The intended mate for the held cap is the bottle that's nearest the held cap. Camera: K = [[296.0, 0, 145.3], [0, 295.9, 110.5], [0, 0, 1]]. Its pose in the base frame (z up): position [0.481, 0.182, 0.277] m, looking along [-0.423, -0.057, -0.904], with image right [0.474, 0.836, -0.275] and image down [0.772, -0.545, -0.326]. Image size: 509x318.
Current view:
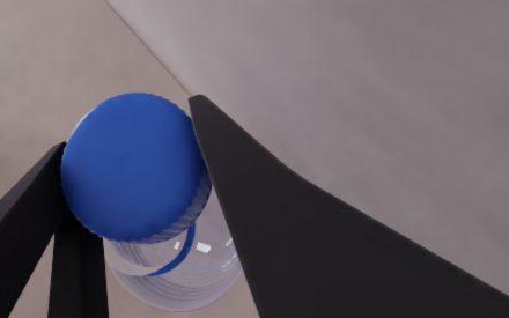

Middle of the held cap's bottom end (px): x=146, y=171
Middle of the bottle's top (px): x=136, y=223
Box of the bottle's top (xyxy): [94, 177, 181, 275]
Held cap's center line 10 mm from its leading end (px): x=130, y=162
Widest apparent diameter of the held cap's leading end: 135 px
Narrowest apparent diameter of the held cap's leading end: 125 px
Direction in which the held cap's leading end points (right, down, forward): [0.30, 0.37, 0.88]
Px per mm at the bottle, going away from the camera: 3.4
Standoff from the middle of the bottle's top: 19.7 mm
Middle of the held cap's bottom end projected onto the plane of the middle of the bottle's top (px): x=165, y=181
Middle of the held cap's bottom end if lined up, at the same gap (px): x=108, y=225
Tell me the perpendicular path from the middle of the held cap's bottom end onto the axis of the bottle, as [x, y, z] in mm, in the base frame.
[5.6, -13.0, 0.0]
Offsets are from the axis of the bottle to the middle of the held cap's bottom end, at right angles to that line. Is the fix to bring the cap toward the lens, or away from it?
Away from the lens, 6.4 mm.
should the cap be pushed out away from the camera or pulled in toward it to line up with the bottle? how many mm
pushed out away from the camera, 6.4 mm
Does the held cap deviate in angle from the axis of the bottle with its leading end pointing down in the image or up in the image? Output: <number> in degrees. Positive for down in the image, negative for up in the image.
2
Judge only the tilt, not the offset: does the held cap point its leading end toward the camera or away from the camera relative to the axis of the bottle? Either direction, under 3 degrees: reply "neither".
neither
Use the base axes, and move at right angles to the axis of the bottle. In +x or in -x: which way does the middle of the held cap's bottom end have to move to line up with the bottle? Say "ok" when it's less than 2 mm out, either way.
+x
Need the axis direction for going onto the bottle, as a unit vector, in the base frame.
[0.00, 0.00, -1.00]
